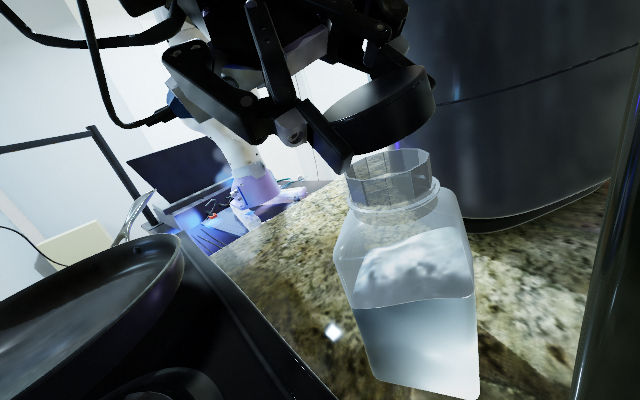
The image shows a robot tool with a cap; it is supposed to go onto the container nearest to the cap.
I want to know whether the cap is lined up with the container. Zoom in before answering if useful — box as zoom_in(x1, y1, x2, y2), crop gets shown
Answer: zoom_in(310, 40, 480, 210)
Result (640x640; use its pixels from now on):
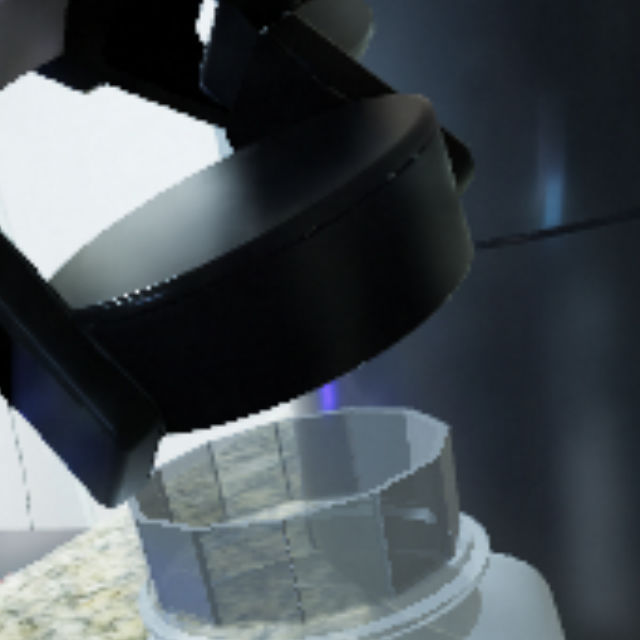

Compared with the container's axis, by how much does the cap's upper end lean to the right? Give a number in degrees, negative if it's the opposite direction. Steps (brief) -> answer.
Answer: Lower end at x=265, y=328
10 mm back along its center line: x=240, y=264
If it were straight, that would be at x=251, y=257
The difference has a component of 12.4 px to the left
At about 7.5 px/mm, that's 12.4 / 7.5 = 1.7 mm
Its upper end leans asin(1.7 / 10) = 10° that way, so its lower end points to the right
Final answer: -10

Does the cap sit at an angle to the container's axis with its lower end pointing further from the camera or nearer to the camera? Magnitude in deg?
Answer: Further, 10 deg
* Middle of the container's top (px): x=277, y=462
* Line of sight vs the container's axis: 72 deg
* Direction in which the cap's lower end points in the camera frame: [0.47, 0.74, 0.47]
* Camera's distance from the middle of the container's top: 14.3 cm
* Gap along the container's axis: 21.1 mm
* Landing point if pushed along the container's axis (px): x=291, y=464
